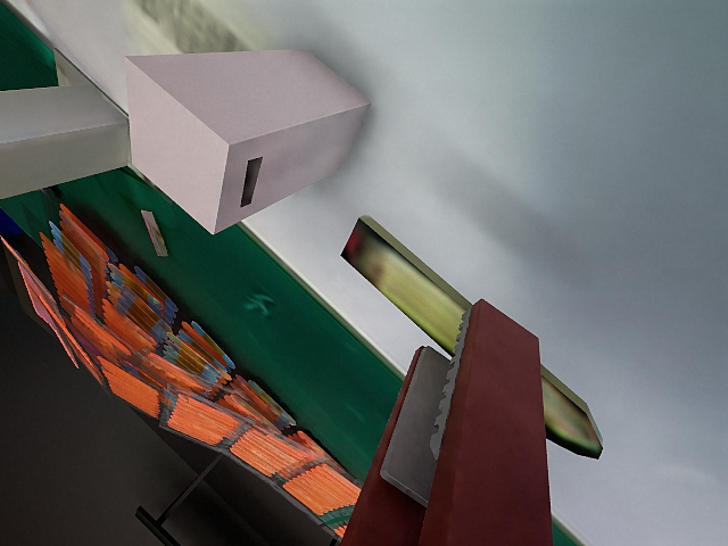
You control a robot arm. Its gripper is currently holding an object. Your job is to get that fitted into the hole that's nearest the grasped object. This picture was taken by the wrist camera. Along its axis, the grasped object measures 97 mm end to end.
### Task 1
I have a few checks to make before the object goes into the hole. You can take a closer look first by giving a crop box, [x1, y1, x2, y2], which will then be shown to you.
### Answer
[170, 80, 510, 420]
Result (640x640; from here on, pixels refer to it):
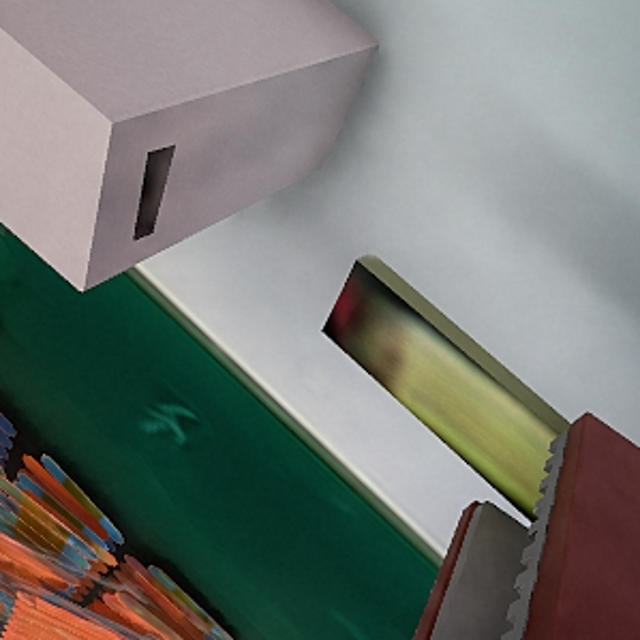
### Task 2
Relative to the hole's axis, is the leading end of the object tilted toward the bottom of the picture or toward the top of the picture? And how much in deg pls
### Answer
1° up
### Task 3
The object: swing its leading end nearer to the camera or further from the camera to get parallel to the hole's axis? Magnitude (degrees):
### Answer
2° nearer
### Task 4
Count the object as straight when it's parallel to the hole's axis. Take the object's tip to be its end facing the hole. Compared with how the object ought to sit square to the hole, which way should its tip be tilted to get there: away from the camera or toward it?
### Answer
Toward it
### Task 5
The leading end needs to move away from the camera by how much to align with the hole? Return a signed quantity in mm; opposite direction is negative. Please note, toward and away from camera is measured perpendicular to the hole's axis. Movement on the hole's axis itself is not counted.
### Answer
-2.3
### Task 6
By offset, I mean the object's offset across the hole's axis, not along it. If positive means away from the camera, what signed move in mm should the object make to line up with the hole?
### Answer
-2.3 mm
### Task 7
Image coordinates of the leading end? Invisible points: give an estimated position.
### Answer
(341, 292)
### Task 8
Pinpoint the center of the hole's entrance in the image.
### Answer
(150, 196)
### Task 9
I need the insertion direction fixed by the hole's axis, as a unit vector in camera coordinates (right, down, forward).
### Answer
[-0.76, -0.65, 0.08]
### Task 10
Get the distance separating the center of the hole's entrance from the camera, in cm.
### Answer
11.5 cm
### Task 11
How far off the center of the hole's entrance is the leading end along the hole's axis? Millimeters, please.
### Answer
34.6 mm
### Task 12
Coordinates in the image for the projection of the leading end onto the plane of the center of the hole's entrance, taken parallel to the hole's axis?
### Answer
(187, 162)
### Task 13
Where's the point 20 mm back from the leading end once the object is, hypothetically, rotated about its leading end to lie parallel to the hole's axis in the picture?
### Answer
(433, 369)
